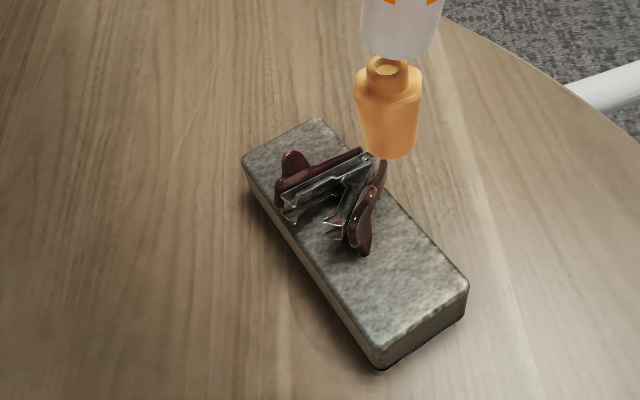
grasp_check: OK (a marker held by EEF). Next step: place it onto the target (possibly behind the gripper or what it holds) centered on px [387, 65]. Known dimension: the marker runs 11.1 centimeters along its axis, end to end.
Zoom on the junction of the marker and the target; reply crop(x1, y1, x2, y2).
crop(300, 20, 450, 170)
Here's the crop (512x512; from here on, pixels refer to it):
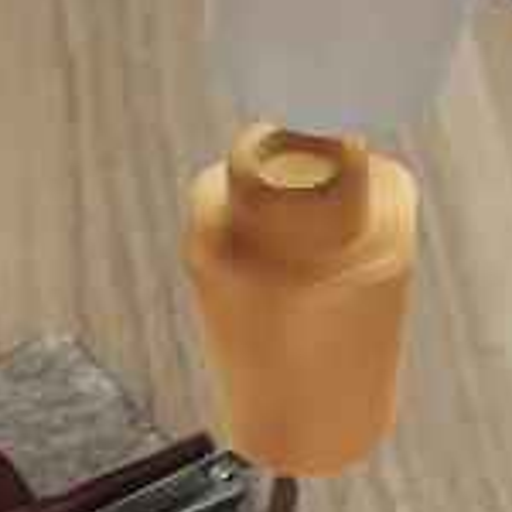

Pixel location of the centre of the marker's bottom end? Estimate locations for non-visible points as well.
[330, 41]

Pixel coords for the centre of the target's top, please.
[297, 155]

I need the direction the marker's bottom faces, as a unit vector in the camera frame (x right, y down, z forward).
[-0.01, 0.44, 0.90]

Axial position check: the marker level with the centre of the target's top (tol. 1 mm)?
no

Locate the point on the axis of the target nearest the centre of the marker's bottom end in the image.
[292, 17]

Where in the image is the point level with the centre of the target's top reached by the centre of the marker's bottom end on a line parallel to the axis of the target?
[332, 178]

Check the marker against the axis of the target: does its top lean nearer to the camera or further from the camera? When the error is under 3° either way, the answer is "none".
nearer

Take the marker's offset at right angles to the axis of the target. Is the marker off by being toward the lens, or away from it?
Toward the lens, 2.8 mm.

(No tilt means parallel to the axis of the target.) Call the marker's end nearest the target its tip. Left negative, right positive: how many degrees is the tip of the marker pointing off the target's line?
-8°

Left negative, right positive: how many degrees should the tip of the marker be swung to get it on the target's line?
8°
